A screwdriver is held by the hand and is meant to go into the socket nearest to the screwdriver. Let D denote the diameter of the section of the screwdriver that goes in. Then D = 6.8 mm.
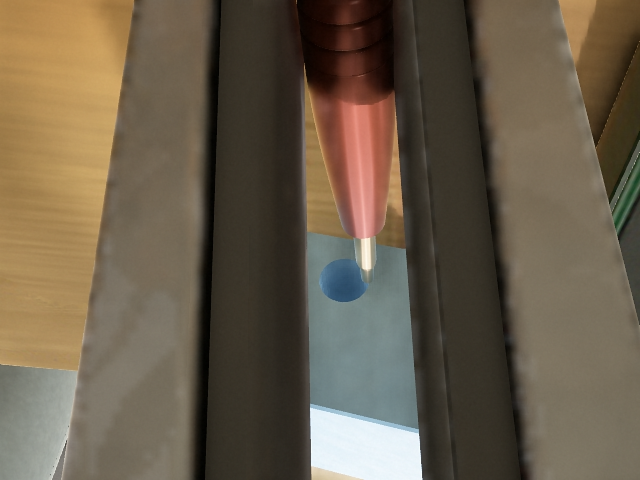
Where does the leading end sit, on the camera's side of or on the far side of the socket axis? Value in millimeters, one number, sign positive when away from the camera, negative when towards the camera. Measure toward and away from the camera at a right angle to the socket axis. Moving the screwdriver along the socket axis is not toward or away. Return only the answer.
-1.9
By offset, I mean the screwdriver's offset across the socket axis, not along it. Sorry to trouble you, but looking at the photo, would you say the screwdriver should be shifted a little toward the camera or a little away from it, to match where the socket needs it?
away
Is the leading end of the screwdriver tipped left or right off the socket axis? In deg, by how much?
1° right
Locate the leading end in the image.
(368, 283)
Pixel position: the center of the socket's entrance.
(344, 279)
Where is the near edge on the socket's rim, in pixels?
(345, 302)
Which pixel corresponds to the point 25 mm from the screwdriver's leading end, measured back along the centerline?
(361, 198)
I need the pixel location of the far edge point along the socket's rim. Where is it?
(343, 258)
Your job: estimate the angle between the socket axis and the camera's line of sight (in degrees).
30
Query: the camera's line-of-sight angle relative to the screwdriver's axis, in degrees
29
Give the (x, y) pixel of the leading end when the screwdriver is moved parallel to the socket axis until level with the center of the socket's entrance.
(368, 288)
